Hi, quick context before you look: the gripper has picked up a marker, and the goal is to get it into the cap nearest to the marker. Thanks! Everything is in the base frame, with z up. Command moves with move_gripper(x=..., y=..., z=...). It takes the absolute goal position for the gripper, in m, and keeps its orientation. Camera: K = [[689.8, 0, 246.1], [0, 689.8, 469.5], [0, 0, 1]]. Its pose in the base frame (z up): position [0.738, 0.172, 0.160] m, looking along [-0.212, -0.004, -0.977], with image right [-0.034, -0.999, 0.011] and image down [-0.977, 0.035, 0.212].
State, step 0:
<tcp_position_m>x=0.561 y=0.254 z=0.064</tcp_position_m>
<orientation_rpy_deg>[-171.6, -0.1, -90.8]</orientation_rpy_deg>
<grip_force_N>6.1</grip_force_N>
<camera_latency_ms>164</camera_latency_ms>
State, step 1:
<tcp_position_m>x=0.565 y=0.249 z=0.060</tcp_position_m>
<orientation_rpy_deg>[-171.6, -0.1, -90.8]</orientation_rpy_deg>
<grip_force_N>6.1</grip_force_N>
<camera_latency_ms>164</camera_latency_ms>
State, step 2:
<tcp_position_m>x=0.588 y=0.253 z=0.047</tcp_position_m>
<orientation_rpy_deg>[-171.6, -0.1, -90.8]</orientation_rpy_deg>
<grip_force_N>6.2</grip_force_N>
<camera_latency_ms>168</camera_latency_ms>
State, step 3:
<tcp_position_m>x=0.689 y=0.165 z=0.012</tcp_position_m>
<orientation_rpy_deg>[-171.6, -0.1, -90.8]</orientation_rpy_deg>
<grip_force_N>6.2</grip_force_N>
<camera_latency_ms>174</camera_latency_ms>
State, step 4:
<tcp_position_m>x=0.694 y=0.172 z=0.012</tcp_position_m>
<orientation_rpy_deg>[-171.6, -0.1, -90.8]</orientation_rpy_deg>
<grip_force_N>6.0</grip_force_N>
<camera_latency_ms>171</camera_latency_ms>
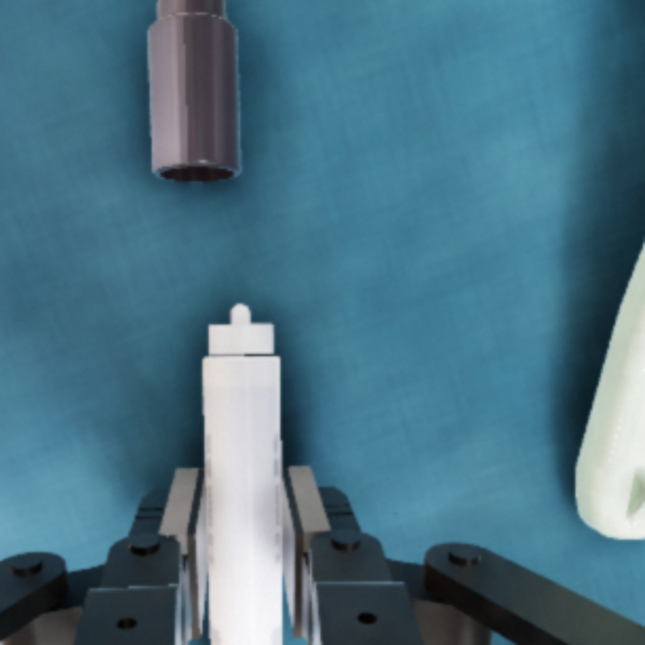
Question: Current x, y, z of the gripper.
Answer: x=0.694 y=0.172 z=0.012
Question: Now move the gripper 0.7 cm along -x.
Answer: move_gripper(x=0.687, y=0.172, z=0.012)
